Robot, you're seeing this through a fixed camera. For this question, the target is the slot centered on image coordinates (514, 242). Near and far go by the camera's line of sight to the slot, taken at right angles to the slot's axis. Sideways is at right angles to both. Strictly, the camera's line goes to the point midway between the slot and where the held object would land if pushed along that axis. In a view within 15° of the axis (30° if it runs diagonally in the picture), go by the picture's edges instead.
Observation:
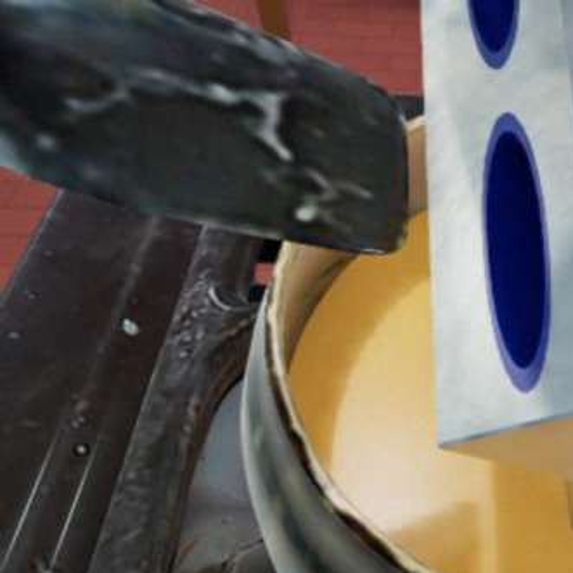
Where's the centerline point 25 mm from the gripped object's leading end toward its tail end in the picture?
(265, 129)
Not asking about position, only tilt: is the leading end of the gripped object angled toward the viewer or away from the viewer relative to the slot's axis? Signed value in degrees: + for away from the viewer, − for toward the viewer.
-17
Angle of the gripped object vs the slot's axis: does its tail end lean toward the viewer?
No
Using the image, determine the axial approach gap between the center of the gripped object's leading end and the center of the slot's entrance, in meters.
0.0047
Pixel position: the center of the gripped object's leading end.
(408, 174)
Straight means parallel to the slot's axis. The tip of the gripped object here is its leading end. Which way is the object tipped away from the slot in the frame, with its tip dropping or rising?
rising
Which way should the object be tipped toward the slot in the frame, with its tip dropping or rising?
dropping
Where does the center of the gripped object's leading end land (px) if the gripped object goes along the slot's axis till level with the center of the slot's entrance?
(425, 186)
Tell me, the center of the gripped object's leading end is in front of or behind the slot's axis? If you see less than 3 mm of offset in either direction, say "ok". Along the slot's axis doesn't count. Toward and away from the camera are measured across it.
Behind
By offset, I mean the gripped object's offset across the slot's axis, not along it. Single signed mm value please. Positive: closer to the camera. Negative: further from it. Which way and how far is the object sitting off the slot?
-25.5
